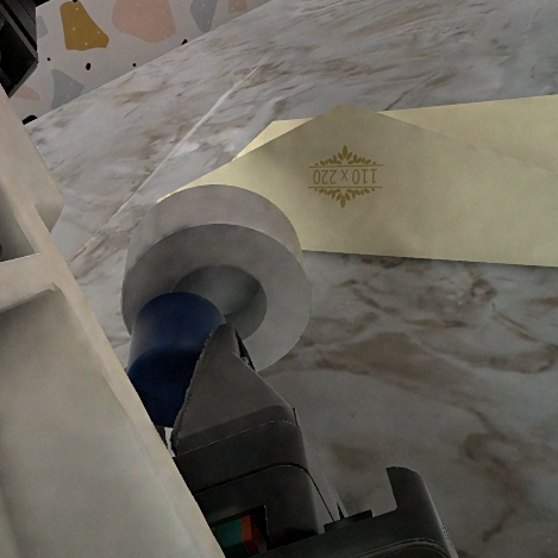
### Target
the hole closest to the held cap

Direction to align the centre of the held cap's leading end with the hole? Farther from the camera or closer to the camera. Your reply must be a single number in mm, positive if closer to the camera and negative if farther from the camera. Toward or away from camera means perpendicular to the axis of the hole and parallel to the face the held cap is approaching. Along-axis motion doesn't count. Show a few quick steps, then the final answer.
Leading end at (179, 331), hole at (216, 306)
Gap along the axis ≈ 0.9 mm
Pushed straight in, it lands at (179, 329)
Its miss has a component of 21.9 px farther from the camera
Scale that way ≈ 2.98 px/mm
Offset = 21.9 / 2.98 = 7.3 mm
Final answer: 7.3
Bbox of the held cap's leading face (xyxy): [132, 291, 226, 369]
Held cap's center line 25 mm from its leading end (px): (177, 390)
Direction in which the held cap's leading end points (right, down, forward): [-0.04, -0.44, 0.90]
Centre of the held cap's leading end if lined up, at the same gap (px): (217, 308)
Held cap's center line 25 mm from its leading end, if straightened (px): (178, 392)
